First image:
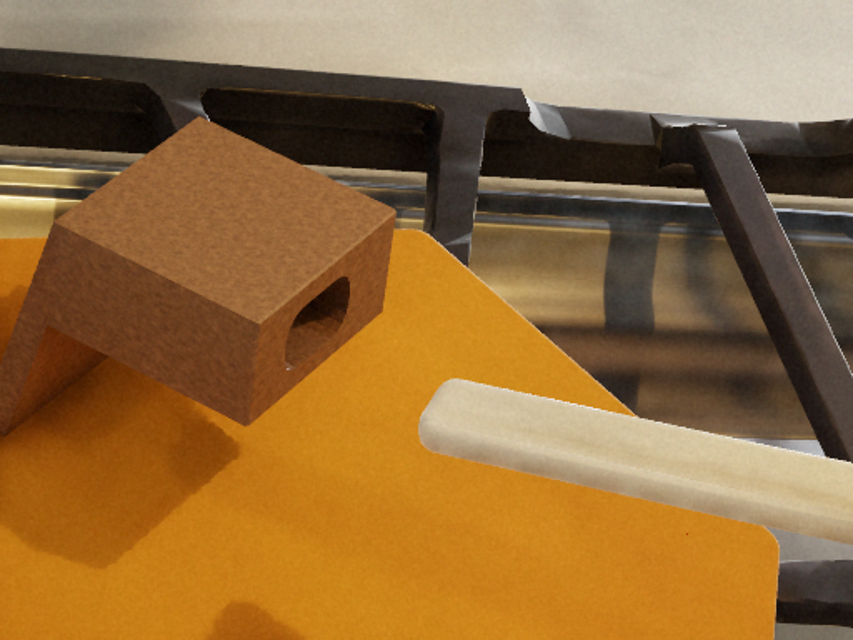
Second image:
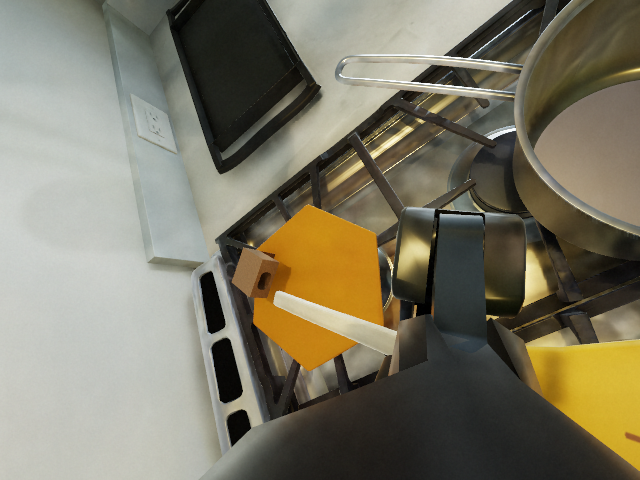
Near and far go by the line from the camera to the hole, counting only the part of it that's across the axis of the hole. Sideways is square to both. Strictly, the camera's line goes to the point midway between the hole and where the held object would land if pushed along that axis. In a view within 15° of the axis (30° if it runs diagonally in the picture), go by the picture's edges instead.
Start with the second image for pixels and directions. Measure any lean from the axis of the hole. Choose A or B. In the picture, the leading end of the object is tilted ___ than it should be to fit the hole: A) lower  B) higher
A
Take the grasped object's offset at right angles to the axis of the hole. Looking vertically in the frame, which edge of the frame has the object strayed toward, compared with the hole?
The bottom edge
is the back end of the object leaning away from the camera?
no
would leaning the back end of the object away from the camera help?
yes
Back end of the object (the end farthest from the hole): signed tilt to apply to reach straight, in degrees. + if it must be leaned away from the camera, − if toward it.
11°
